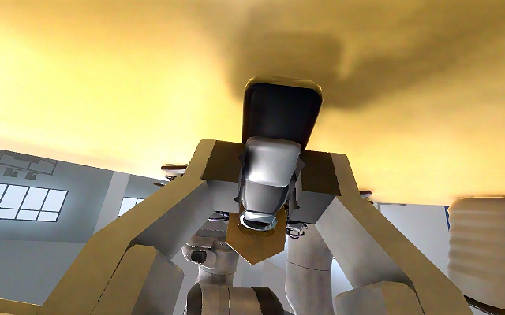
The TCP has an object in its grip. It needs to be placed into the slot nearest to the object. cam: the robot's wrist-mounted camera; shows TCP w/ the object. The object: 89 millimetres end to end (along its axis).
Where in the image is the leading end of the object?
(256, 228)

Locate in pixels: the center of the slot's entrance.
(256, 228)

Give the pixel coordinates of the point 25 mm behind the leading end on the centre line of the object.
(260, 208)

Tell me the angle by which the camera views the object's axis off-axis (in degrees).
22

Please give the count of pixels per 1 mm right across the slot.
1.6

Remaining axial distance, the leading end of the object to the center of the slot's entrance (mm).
Unclear from nearly end-on: probably 0 to 9 mm. A look from the side would help.

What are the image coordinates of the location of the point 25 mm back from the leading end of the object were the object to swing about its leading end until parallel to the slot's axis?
(256, 233)

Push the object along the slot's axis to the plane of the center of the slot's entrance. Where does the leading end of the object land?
(256, 228)

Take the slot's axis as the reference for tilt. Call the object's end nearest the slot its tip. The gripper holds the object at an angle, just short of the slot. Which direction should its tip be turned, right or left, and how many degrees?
Right, 5 degrees

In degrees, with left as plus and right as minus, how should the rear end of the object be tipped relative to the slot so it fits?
+5°

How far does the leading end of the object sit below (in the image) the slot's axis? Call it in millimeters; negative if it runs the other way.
-0.1

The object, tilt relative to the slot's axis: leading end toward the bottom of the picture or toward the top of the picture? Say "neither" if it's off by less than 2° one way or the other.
Down

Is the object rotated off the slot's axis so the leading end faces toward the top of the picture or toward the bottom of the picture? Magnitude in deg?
26° down

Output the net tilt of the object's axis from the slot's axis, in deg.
27
